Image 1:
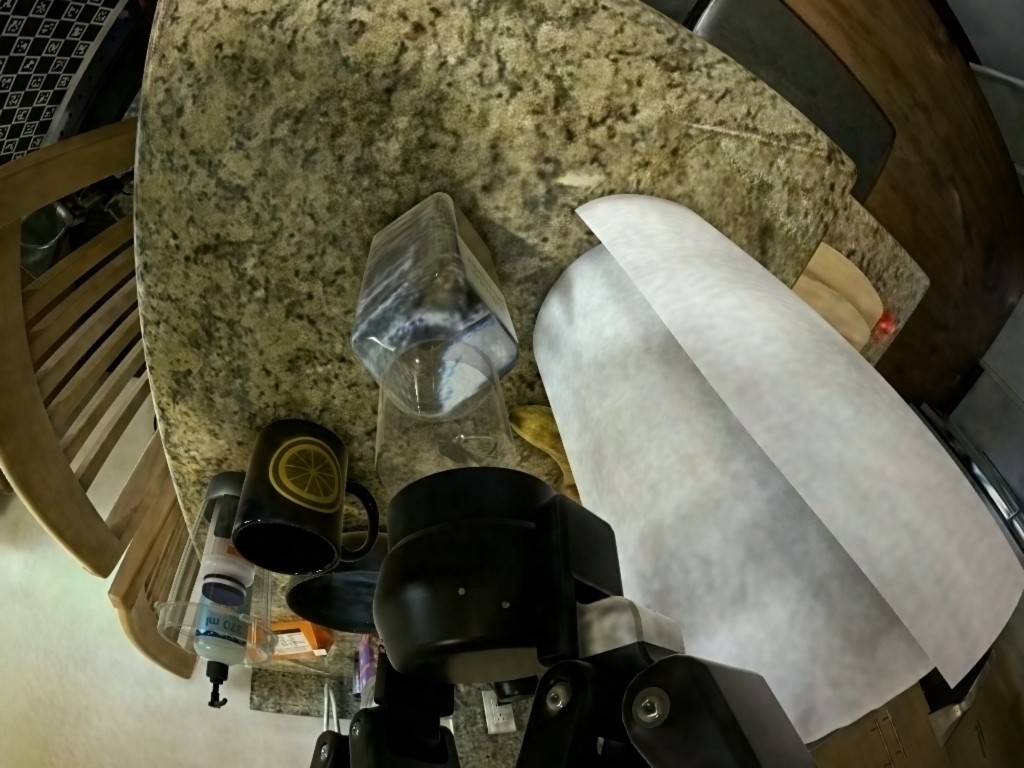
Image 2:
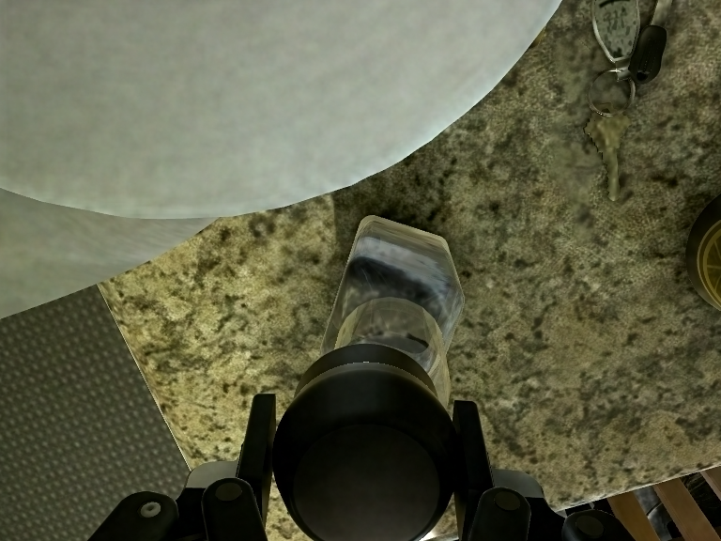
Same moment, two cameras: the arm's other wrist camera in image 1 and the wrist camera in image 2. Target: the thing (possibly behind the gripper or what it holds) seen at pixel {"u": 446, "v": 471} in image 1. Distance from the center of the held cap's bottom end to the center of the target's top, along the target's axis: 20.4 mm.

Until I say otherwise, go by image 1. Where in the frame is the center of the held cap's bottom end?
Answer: (473, 517)

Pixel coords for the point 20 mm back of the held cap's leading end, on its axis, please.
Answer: (480, 584)

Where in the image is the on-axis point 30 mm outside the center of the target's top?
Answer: (455, 557)

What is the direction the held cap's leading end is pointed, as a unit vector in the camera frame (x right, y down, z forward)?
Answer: [-0.13, -0.68, 0.73]

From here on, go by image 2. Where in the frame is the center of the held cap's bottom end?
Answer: (365, 411)

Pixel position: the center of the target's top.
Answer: (388, 390)

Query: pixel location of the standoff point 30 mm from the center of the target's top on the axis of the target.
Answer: (386, 433)

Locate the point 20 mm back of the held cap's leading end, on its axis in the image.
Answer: (366, 444)

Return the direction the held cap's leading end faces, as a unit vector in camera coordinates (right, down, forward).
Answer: [0.00, -0.27, 0.96]

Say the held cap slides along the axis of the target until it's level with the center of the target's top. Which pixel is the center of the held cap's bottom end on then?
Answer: (368, 384)

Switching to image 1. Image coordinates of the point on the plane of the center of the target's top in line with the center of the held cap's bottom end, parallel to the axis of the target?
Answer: (465, 461)

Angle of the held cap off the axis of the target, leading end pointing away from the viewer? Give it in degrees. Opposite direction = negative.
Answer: -2

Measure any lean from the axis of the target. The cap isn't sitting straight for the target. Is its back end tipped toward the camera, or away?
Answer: Away

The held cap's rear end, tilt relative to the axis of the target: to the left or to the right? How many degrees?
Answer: left, 2°

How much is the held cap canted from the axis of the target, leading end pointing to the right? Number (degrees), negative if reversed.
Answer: 2

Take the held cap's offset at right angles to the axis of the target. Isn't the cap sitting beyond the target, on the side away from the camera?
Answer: No

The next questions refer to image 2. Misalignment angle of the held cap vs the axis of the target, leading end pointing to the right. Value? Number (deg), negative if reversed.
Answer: -3

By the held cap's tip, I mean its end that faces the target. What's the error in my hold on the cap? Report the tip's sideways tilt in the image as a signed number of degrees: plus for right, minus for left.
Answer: -3°

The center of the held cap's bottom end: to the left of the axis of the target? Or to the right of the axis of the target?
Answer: left

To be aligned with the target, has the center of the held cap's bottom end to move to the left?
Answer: no
